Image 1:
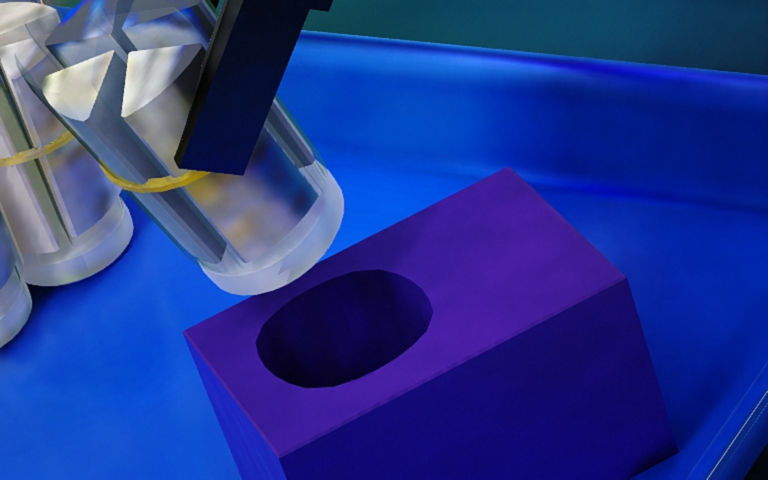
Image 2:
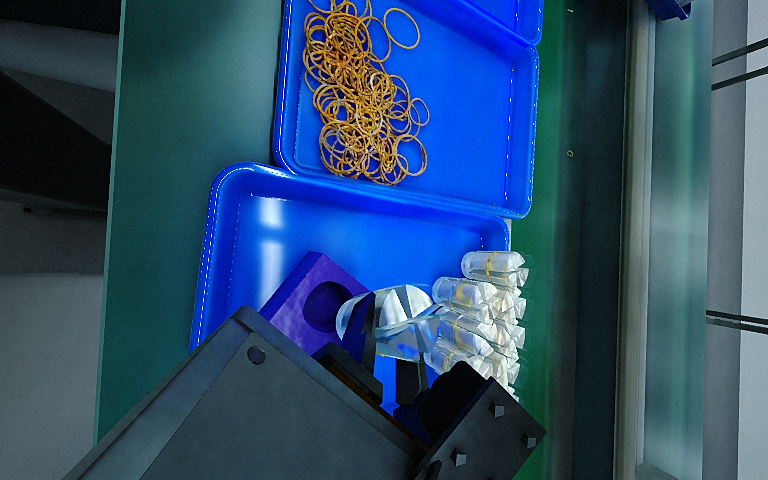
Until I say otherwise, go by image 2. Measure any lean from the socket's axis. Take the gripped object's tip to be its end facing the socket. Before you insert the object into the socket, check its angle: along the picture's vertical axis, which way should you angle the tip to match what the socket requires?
Up

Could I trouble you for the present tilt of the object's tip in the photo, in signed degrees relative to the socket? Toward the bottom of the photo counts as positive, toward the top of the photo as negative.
+15.0°

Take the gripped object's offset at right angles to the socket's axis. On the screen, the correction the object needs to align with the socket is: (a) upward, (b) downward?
(a) upward

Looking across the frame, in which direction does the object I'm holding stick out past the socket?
To the right.

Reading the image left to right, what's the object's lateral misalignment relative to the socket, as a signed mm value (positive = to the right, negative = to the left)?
+16 mm

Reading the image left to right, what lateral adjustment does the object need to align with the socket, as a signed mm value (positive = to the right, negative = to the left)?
-16 mm

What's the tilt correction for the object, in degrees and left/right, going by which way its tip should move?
6.5° right

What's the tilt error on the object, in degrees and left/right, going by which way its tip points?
6.5° left

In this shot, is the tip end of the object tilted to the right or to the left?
It's tilted to the left.
